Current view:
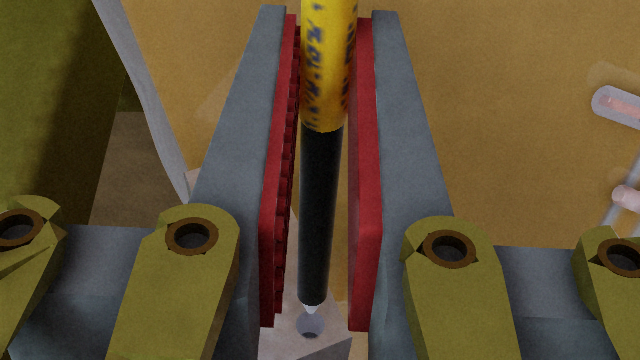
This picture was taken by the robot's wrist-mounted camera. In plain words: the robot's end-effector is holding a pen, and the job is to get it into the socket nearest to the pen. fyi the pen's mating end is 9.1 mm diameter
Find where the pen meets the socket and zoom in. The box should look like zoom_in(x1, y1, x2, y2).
zoom_in(240, 230, 370, 360)
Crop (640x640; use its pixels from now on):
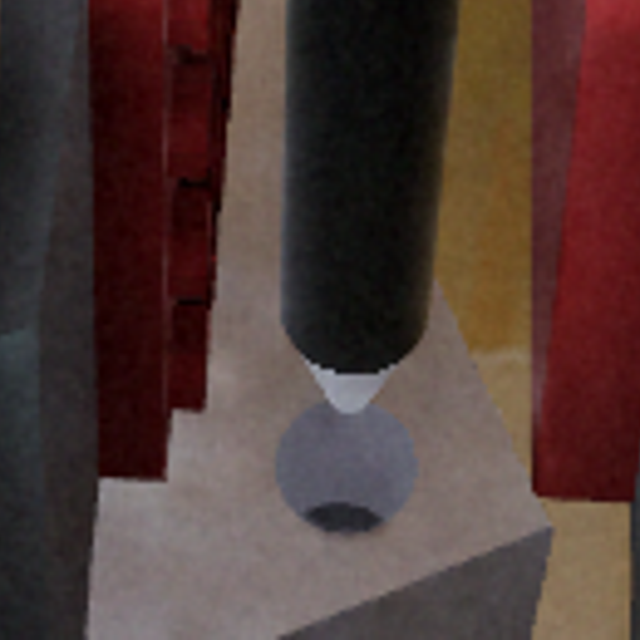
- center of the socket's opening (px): [345, 465]
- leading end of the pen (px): [348, 403]
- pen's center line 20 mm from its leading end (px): [357, 257]
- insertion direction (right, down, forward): [-0.04, 0.53, 0.84]
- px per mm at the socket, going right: 14.4
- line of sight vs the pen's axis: 25 degrees
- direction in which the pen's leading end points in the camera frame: [-0.04, 0.58, 0.81]

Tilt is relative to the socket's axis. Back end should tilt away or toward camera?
toward

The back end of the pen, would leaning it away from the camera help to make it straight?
No

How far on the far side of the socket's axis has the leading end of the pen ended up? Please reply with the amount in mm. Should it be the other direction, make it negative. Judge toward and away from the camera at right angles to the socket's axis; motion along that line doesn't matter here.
-3.7

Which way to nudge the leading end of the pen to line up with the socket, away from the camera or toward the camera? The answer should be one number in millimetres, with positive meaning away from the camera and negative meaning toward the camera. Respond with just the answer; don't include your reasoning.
3.7
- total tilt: 3 degrees
